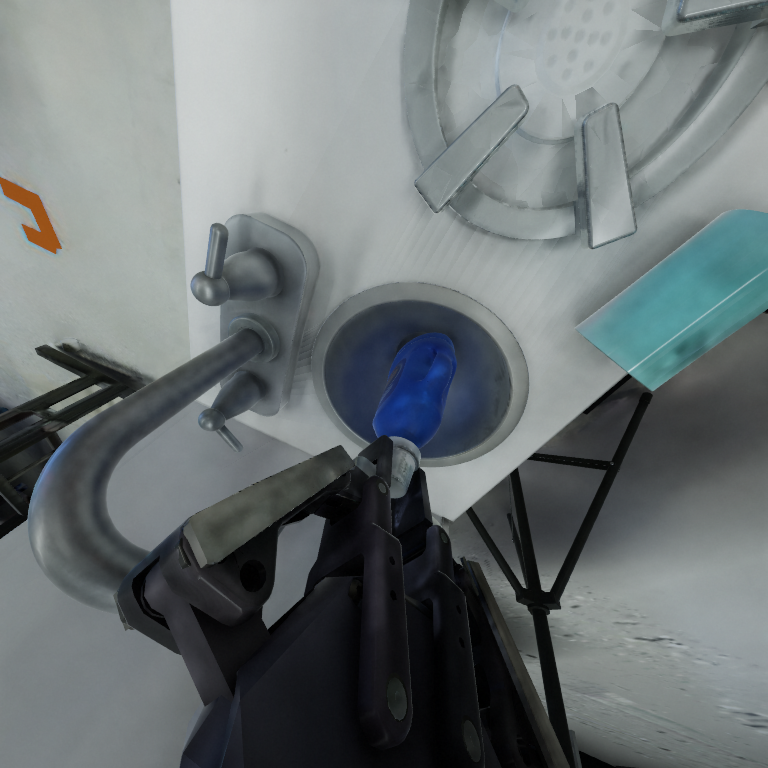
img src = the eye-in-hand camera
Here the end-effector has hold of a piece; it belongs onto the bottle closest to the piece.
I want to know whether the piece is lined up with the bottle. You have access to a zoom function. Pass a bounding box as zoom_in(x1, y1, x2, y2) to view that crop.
zoom_in(340, 400, 440, 500)
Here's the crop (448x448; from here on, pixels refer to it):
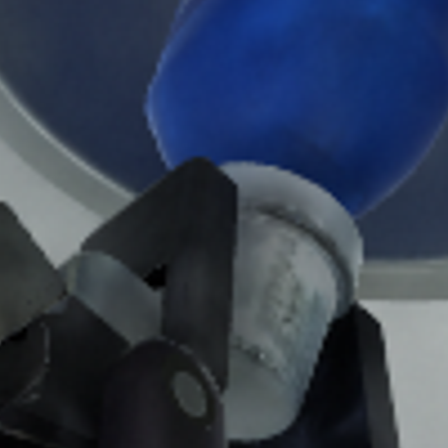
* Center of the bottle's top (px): (283, 182)
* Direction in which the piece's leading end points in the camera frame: [0.28, -0.55, 0.79]
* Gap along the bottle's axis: 12 mm
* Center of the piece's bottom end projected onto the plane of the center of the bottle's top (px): (283, 167)
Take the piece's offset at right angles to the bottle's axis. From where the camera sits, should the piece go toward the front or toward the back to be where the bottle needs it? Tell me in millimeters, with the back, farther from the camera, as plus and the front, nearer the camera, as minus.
+3 mm
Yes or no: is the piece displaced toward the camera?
Yes
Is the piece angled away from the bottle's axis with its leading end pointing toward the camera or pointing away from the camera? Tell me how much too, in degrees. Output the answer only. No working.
Toward, 1.9°
